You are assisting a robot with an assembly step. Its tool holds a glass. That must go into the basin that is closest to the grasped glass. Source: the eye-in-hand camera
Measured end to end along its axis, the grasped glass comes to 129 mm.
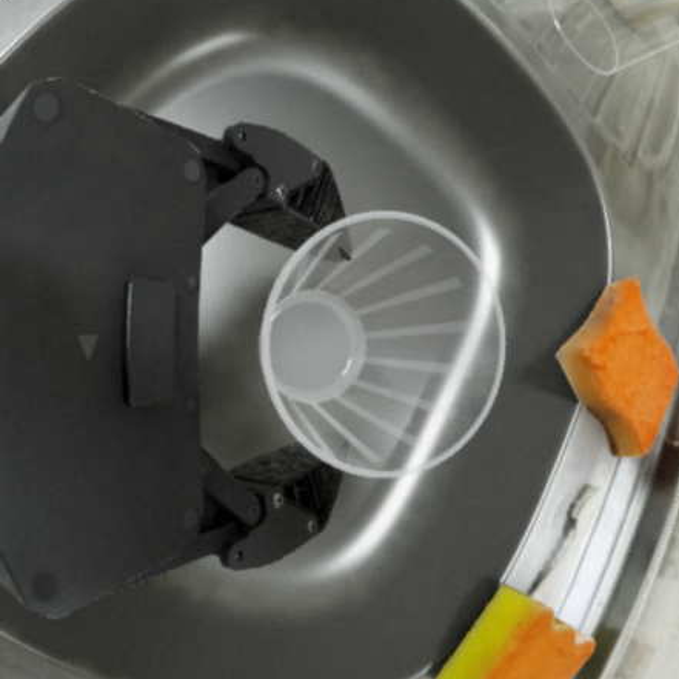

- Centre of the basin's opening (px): (262, 299)
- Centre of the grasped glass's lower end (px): (309, 346)
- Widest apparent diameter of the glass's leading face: 101 px
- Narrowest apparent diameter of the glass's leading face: 95 px
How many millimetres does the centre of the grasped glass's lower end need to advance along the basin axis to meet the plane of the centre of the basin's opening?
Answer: Unclear when looking along the axis: about 0 to 20 mm. A look from the side would help.
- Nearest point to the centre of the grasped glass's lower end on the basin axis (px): (264, 297)
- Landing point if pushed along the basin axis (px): (306, 346)
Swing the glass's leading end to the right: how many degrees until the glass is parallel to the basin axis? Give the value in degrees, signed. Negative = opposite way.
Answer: -4
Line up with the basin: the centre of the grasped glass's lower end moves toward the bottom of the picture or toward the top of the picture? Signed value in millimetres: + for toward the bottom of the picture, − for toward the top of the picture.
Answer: -28.4
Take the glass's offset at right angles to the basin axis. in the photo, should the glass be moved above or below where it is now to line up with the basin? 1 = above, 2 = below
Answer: 1
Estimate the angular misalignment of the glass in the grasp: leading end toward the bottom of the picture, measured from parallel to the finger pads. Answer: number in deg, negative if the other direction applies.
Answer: 0
